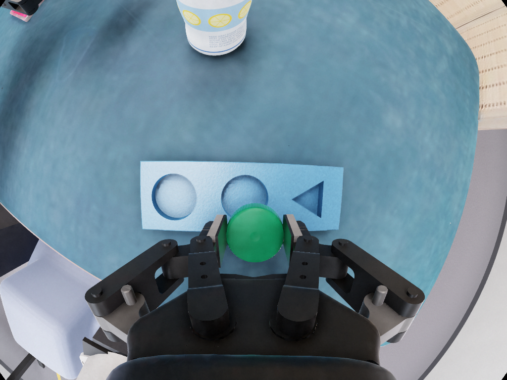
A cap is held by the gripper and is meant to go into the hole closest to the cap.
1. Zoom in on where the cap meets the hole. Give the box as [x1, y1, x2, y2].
[180, 140, 310, 270]
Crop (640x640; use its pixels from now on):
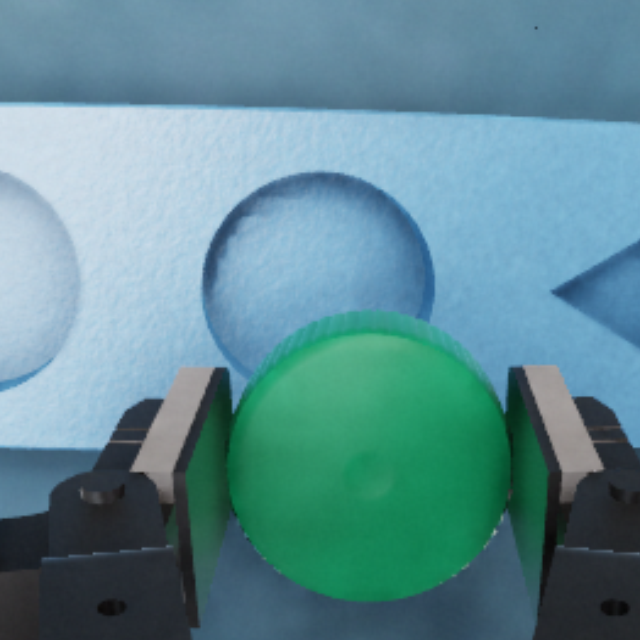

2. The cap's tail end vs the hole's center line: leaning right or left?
Left

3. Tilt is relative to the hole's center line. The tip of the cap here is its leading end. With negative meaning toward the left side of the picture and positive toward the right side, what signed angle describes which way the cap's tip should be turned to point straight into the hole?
-7.5°

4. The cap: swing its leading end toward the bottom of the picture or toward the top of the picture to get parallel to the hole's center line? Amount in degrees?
0.7 degrees up

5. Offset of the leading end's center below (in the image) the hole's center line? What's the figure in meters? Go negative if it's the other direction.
0.0194

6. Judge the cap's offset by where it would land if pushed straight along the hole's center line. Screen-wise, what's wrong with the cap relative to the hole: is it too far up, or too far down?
It's too far down on the screen.

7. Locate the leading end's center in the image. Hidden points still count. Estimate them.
(369, 441)

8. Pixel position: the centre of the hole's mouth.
(319, 288)

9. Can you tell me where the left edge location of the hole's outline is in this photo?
(201, 290)

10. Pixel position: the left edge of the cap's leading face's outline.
(234, 440)

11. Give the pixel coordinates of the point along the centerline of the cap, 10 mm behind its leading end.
(369, 460)

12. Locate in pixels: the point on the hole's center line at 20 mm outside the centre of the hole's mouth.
(329, 306)

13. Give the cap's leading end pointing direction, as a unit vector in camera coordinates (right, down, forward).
[0.01, -0.09, 1.00]

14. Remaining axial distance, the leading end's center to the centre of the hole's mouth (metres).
Hard to tell when looking along the axis: probably 0.0220 to 0.0430 m. A side view would help.

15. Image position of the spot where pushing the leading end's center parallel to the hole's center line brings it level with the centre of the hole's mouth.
(346, 392)

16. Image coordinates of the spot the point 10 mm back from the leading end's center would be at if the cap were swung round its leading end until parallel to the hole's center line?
(378, 460)
